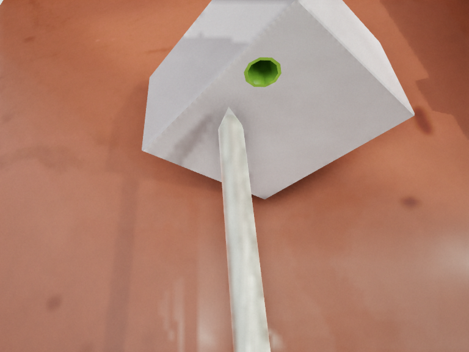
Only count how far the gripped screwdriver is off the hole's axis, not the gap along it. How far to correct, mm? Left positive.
-7.4 mm
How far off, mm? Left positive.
7.4 mm
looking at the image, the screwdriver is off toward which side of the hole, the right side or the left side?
the left side
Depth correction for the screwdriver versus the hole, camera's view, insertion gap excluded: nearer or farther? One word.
nearer
